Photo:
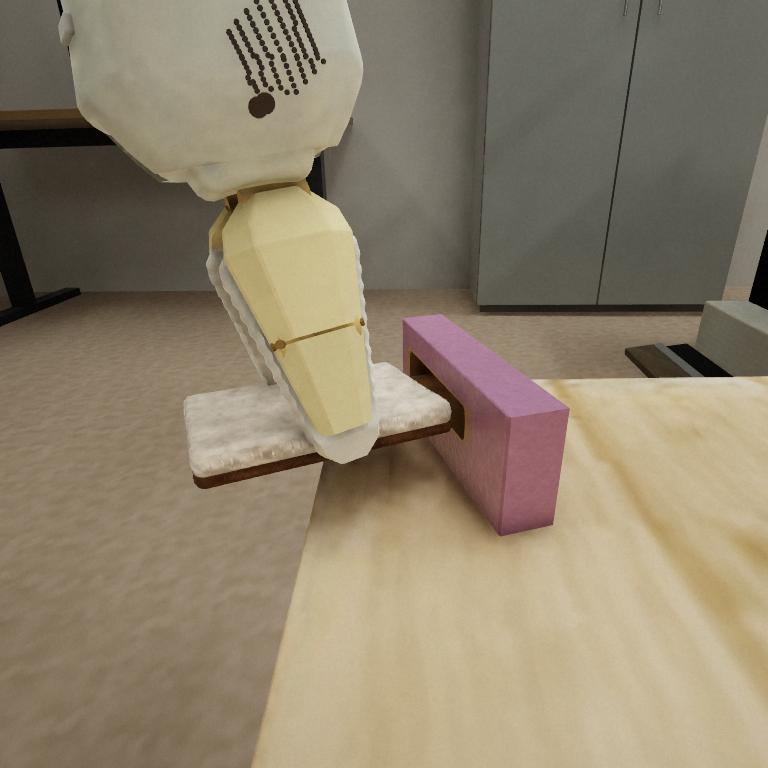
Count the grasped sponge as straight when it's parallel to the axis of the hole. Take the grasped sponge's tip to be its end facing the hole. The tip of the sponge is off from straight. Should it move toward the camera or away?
toward

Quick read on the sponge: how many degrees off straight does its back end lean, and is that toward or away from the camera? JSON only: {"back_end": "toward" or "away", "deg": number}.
{"back_end": "toward", "deg": 7}

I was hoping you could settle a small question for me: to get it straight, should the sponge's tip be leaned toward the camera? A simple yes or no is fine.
Yes

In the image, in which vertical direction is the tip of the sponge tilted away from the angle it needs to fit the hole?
Up

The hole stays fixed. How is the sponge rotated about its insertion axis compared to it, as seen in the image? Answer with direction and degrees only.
counterclockwise 6 degrees

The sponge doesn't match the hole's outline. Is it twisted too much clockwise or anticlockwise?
anticlockwise
